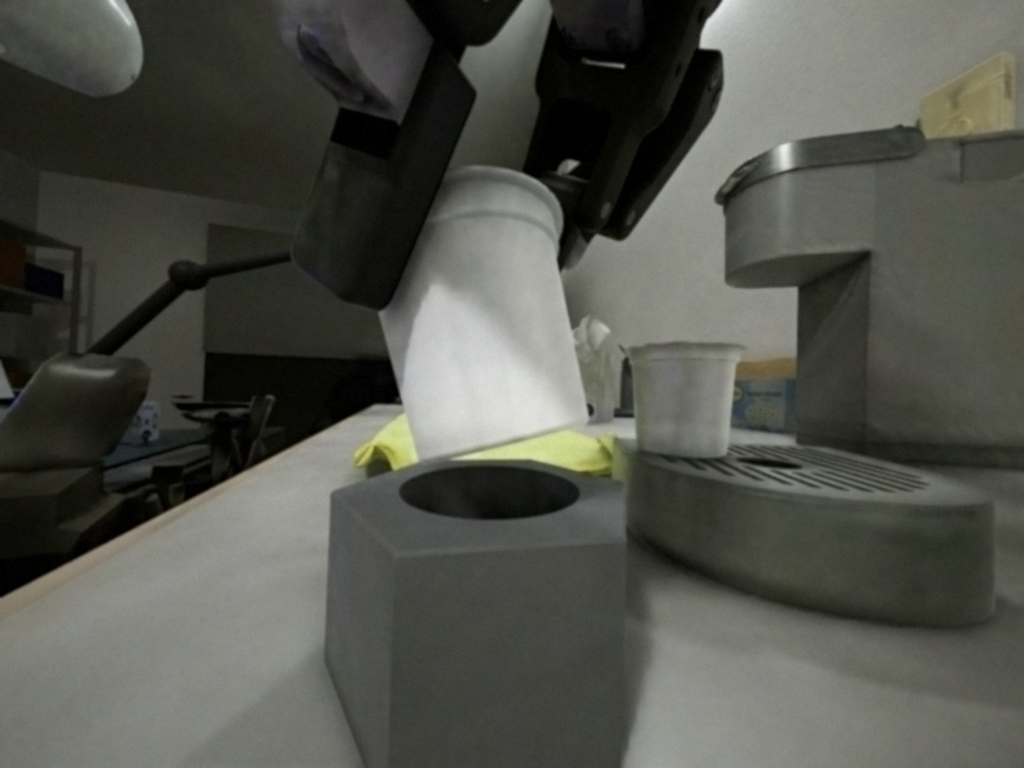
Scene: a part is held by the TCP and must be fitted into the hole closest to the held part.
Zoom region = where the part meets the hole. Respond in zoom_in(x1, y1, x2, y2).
zoom_in(170, 70, 730, 630)
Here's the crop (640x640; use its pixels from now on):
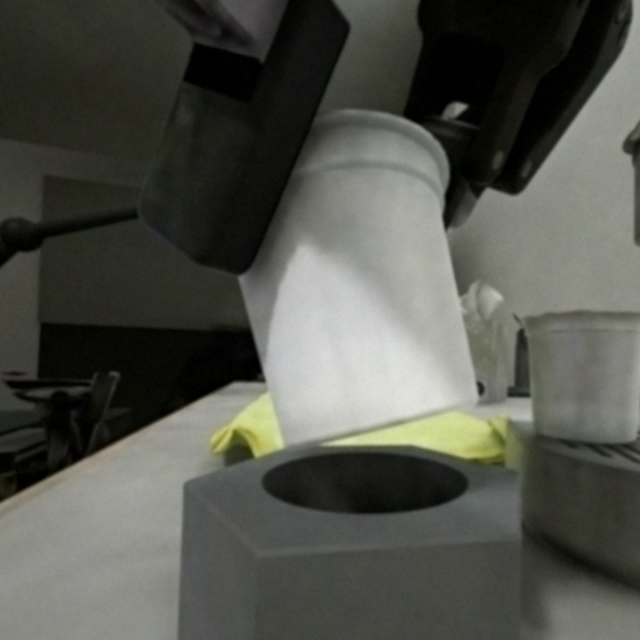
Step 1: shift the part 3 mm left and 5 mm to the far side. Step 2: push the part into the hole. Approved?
Not yet. Tilt the part's upper end 15° right and 8° to the near side, pivoting on its bottom. Then make that move, and push it straight in.
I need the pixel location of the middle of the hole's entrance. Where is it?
(366, 475)
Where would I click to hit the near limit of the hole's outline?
(362, 514)
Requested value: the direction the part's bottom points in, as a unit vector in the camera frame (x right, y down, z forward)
[0.24, 0.96, -0.15]
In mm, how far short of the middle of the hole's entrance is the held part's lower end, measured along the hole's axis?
10 mm
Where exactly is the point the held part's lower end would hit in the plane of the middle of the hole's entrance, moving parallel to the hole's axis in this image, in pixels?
(382, 483)
